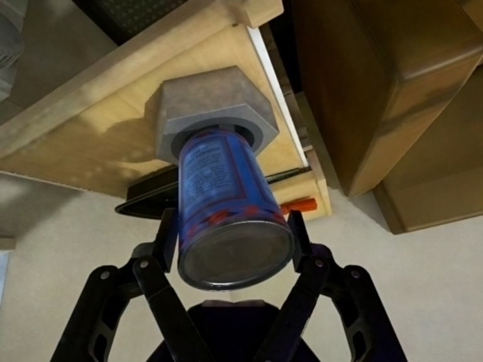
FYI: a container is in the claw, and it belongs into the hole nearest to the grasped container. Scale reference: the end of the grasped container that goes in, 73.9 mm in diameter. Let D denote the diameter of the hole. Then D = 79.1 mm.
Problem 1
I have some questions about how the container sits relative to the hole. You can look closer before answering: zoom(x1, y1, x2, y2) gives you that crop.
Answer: zoom(80, 100, 320, 340)
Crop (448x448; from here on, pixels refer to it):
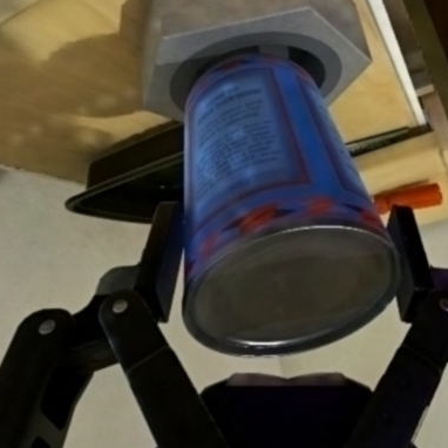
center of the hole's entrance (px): (258, 87)
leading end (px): (255, 115)
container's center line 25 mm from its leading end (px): (261, 143)
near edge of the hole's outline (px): (252, 46)
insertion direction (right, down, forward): [-0.19, -0.92, 0.35]
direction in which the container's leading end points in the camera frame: [-0.21, -0.62, 0.76]
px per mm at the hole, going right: 1.7
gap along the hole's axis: 21.5 mm
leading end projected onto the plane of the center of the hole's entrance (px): (249, 81)

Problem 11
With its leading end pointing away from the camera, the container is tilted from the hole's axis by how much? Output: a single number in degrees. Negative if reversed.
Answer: 29

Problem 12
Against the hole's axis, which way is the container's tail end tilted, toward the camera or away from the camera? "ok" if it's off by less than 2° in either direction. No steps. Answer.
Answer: toward

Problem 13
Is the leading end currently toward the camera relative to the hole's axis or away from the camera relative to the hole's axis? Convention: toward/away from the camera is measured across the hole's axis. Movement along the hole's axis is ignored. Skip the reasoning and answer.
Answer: toward
